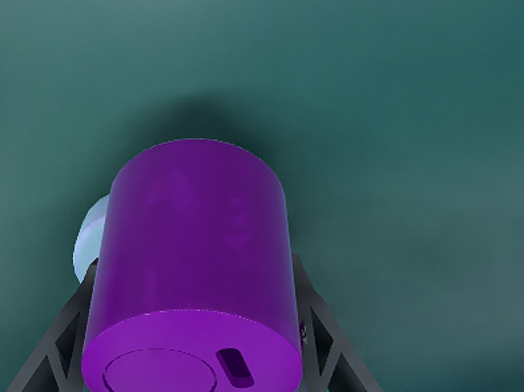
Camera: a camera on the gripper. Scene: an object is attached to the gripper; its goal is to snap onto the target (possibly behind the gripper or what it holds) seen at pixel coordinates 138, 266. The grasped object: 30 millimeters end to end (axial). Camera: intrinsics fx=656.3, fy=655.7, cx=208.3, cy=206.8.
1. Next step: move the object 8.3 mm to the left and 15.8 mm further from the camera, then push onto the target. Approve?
No. Tilt the object's tail end 14° nearer to the camera, pivoting on its leading end. Then make that move, and guide it straight on.
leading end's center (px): (197, 206)
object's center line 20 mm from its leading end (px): (194, 310)
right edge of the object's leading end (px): (283, 214)
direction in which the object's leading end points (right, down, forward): [0.01, -0.70, 0.71]
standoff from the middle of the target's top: 4.2 mm
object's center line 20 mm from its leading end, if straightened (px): (193, 283)
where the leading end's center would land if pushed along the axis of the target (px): (198, 193)
